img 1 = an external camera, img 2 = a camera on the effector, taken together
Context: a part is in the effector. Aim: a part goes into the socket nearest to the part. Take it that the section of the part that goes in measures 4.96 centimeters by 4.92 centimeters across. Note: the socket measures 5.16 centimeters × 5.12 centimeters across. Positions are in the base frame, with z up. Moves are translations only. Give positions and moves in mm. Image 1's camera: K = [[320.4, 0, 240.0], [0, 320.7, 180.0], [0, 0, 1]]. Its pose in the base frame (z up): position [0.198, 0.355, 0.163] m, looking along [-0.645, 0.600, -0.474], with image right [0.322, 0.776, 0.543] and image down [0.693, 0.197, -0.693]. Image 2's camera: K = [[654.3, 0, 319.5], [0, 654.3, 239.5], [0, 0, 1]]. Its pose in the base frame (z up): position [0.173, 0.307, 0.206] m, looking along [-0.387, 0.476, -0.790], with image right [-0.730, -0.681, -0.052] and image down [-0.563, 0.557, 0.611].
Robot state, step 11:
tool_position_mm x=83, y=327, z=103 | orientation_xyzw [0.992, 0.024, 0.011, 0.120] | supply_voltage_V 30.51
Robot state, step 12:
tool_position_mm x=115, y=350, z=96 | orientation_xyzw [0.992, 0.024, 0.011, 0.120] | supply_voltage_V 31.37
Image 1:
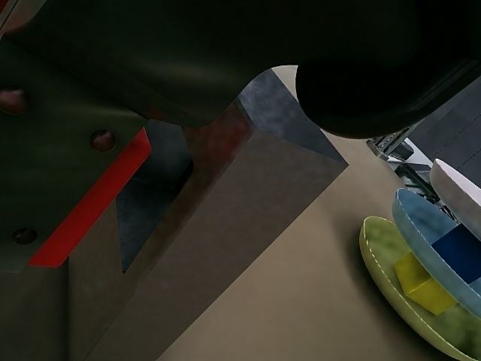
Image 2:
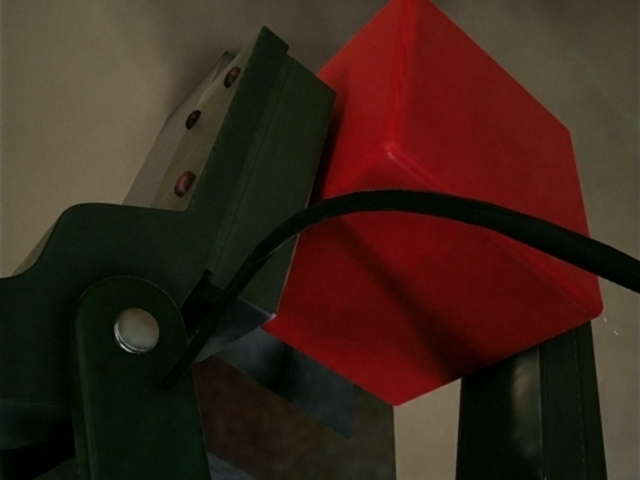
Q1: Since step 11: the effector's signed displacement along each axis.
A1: x=32, y=23, z=-7

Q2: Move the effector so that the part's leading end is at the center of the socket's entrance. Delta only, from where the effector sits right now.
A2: x=-2, y=18, z=-3
